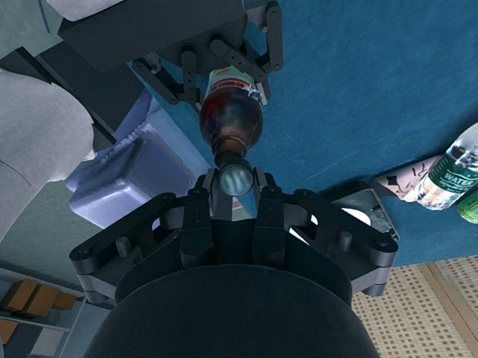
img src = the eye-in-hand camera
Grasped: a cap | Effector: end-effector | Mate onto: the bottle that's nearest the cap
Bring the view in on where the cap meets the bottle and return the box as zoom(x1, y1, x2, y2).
zoom(180, 120, 280, 220)
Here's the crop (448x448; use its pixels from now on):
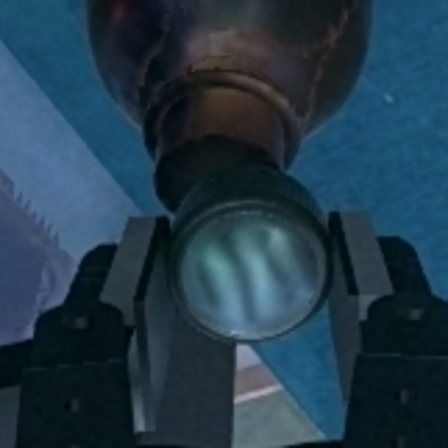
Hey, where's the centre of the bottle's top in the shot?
(218, 184)
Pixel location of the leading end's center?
(250, 237)
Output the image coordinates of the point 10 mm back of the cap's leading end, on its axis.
(249, 260)
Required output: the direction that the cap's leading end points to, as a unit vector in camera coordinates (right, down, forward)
[-0.01, -0.43, 0.90]
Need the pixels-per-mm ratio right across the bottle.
5.2
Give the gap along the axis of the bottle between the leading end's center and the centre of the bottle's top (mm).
14
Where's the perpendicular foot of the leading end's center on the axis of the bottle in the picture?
(215, 235)
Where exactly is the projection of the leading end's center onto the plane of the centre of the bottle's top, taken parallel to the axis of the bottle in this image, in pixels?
(251, 186)
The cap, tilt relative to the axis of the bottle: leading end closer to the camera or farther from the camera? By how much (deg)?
21° farther
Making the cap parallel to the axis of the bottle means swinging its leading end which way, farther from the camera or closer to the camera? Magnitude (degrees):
21° closer
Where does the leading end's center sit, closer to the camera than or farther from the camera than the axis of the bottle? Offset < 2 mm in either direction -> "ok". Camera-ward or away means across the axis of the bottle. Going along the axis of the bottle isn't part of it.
ok
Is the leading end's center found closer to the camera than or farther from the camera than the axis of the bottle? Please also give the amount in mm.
0 mm
